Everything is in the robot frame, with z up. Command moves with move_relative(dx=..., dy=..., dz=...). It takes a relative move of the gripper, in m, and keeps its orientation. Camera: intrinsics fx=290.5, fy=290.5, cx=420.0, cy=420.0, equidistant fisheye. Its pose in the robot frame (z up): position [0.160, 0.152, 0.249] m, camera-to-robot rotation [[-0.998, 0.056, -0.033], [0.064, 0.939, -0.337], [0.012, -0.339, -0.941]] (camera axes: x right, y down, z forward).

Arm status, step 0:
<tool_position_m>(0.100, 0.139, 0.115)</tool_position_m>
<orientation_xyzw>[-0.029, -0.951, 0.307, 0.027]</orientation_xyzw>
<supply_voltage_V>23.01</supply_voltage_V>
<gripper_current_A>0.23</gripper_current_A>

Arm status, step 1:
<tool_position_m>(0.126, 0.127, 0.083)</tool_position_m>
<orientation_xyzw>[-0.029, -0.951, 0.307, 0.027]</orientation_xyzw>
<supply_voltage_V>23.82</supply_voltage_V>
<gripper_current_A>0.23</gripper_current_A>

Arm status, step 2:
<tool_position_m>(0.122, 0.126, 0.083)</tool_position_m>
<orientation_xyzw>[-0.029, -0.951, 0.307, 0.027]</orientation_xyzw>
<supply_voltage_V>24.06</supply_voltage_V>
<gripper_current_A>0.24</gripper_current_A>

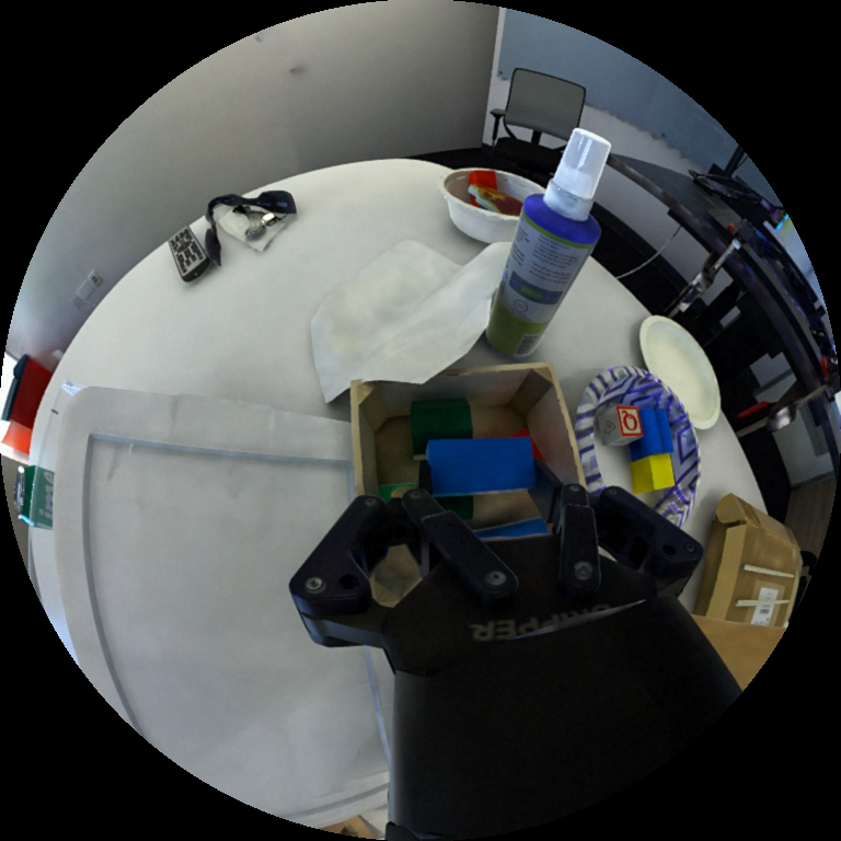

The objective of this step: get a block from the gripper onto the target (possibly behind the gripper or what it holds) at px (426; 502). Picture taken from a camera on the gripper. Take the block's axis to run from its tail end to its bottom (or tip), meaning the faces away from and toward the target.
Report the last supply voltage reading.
24.06 V
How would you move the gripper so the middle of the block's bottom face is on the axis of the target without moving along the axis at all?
move_relative(dx=0.030, dy=0.016, dz=0.000)
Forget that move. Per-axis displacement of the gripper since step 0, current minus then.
(0.022, -0.013, -0.032)
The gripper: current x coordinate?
0.122 m
